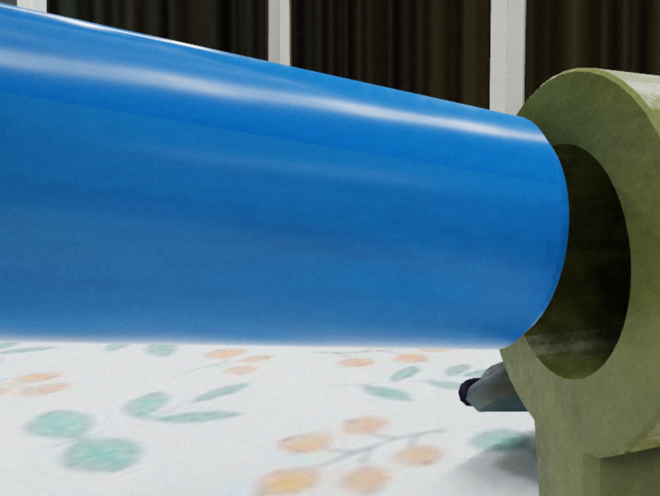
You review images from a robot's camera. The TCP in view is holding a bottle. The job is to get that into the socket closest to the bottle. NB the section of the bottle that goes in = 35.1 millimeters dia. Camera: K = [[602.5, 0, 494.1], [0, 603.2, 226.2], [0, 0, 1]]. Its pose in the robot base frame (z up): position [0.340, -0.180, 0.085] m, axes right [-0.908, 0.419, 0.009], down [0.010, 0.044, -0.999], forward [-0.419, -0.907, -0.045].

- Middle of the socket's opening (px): (558,260)
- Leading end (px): (511,233)
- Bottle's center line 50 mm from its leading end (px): (135,189)
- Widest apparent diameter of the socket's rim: 236 px
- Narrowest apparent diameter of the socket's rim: 122 px
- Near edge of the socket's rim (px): (631,261)
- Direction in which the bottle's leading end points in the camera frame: [0.89, 0.11, 0.45]
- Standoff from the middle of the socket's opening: 6.8 mm
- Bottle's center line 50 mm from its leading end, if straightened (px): (133,240)
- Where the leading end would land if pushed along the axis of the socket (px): (550,233)
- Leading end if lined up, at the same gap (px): (519,261)
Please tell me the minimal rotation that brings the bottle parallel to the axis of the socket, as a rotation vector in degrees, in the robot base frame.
[0, 7, -2]
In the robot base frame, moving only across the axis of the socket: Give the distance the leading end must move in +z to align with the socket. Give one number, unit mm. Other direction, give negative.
-4.1
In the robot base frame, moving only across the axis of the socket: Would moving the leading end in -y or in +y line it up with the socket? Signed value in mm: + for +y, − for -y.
+2.6
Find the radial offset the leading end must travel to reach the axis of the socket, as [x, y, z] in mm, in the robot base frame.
[0.0, 2.6, -4.1]
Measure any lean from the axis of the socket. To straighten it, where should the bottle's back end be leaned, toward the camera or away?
It should be leaned away from the camera.
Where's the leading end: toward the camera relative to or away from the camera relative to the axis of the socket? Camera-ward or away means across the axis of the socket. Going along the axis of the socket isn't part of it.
Away
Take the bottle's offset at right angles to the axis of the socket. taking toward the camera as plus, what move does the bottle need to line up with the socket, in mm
+2.3 mm
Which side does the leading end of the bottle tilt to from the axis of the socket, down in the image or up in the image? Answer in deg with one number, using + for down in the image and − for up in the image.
+7
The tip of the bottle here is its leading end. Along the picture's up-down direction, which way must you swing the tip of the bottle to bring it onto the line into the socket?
Upward
